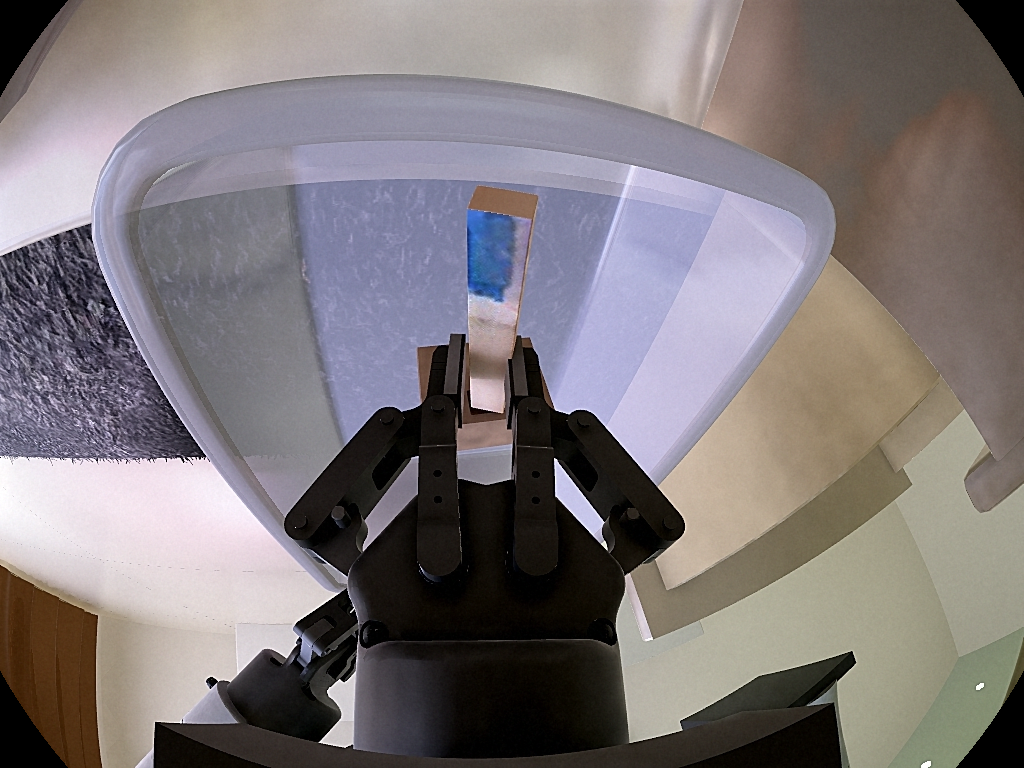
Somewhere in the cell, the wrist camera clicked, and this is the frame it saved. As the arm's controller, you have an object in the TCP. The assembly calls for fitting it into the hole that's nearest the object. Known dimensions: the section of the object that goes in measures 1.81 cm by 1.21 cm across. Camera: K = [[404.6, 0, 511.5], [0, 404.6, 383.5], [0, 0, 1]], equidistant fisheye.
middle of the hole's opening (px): (489, 400)
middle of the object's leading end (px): (489, 400)
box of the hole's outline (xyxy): [466, 386, 513, 415]
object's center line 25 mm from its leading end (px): (490, 379)
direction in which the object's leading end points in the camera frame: [-0.08, 0.45, 0.89]
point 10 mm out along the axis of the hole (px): (490, 388)
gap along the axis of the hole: 3 mm
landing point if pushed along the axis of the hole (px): (488, 404)
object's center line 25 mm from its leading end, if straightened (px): (491, 369)
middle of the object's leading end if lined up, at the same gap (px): (489, 396)
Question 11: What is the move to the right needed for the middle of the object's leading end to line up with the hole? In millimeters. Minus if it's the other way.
0
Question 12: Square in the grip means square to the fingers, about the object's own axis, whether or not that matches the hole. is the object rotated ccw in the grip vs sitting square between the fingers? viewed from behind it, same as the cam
no
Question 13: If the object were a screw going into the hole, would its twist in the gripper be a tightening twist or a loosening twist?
It would be a tightening twist of 11 degrees.
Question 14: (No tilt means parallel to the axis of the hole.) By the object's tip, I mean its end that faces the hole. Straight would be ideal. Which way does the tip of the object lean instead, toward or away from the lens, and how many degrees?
Away from the lens, 14°
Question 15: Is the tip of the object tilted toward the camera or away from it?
away
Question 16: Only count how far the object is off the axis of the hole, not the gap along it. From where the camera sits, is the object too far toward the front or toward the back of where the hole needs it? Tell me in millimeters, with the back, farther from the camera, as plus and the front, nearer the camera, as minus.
-3 mm
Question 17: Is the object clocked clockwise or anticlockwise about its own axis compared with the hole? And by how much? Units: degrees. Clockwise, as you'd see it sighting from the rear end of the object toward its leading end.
21° clockwise
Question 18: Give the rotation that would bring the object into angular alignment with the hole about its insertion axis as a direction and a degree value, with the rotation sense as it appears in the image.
anticlockwise 21 deg
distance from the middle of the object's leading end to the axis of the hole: 3 mm
